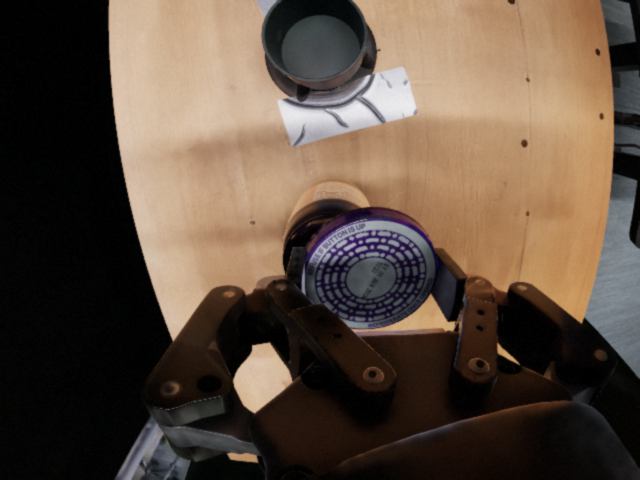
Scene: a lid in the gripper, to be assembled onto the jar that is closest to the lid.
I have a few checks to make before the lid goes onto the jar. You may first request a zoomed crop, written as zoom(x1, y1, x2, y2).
zoom(190, 60, 490, 360)
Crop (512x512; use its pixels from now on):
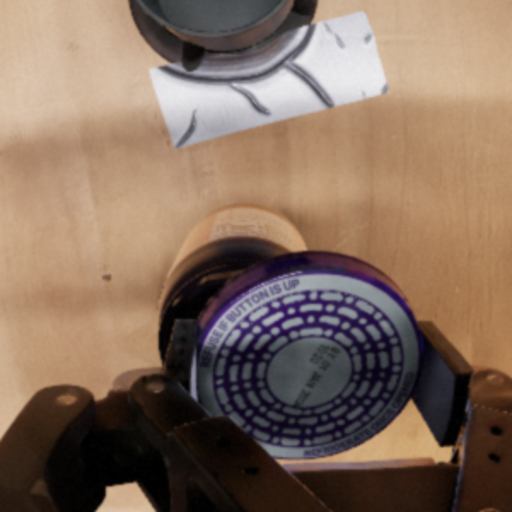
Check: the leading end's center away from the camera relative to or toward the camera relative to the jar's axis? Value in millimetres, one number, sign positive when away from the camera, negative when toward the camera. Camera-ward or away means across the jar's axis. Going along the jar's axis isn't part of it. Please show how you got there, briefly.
Leading end at (305, 357), jar at (240, 354)
Gap along the axis ≈ 34.8 mm
Pushed straight on, it lands at (296, 314)
Its miss has a component of 36.1 px toward the camera
Scale that way ≈ 2.61 px/mm
Offset = 36.1 / 2.61 = 13.8 mm
So: -13.8
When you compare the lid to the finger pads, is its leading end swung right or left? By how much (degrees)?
1 degree right
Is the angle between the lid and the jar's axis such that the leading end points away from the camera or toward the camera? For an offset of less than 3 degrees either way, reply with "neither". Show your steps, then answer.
Leading end at (305, 357)
10 mm back along its center line: (310, 377)
If it were straight, that would be at (309, 373)
The difference has a component of 5.1 px away from the camera
At about 3.25 px/mm, that's 5.1 / 3.25 = 1.6 mm
Its rear end leans asin(1.6 / 10) = 9° that way, so its leading end points toward the camera
So: toward
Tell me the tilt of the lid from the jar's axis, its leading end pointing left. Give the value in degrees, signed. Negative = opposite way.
2
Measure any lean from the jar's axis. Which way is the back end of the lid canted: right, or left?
It's canted right.
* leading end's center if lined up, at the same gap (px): (238, 403)
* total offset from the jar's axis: 24.8 mm
